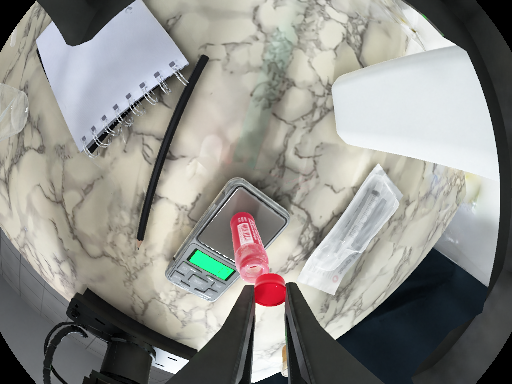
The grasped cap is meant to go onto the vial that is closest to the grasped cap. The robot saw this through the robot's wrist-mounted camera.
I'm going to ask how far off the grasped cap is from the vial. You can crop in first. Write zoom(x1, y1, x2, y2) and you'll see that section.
zoom(230, 220, 330, 320)
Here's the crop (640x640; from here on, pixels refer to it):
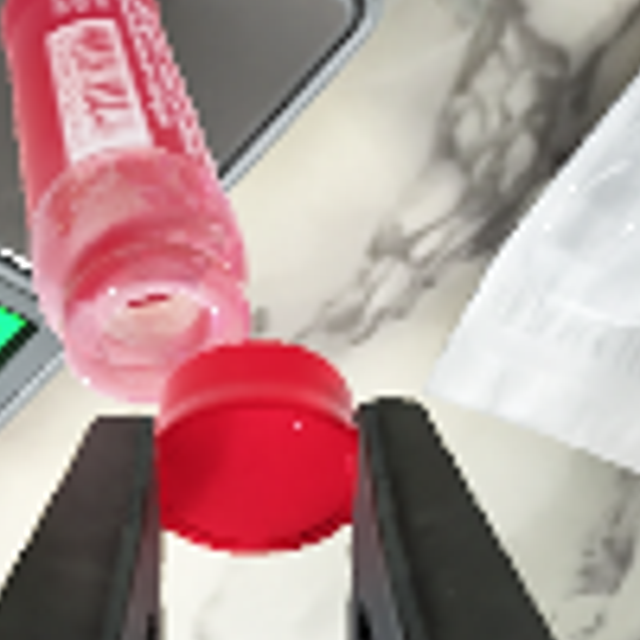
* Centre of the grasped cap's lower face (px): [255, 408]
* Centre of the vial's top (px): [159, 340]
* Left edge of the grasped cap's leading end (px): [159, 421]
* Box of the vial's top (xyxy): [63, 266, 253, 408]
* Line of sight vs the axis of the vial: 42 deg
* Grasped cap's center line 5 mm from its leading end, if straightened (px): [269, 450]
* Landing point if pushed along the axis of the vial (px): [245, 379]

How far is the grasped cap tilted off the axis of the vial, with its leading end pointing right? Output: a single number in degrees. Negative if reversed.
12

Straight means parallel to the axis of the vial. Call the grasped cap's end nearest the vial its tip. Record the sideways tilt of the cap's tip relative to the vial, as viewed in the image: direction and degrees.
Right, 12°

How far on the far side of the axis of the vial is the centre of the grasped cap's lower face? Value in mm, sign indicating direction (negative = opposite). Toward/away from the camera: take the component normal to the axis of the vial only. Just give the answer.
7.1

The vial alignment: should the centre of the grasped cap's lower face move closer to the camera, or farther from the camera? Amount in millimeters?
Closer, 7.1 mm

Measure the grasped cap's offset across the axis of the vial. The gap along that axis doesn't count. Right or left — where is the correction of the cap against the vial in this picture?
Left

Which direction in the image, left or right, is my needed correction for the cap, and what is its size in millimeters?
Left, 5.9 mm
